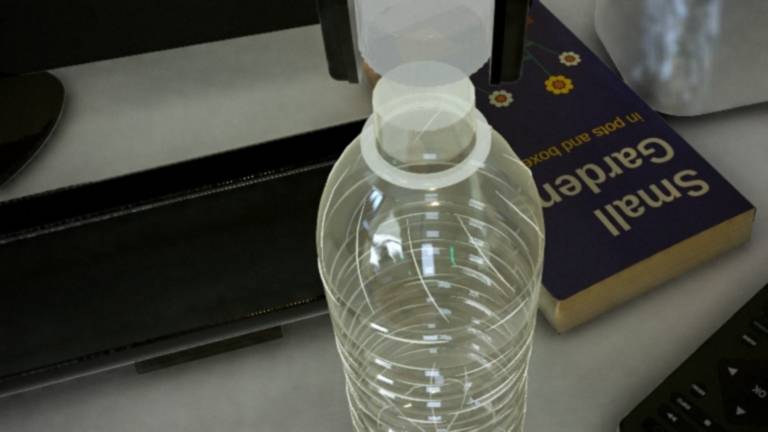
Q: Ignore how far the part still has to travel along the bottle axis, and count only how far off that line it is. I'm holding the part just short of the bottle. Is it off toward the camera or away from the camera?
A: It's off toward the camera.
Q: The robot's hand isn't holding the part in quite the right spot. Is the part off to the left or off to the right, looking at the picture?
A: It's off to the right.
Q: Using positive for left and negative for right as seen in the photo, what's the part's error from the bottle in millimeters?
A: -1.2 mm
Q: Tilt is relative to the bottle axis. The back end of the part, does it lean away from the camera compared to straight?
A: No
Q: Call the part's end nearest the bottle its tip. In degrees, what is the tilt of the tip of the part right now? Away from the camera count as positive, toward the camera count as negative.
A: +4°
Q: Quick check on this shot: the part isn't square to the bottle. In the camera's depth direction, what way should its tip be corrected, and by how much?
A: Toward the camera, 4°
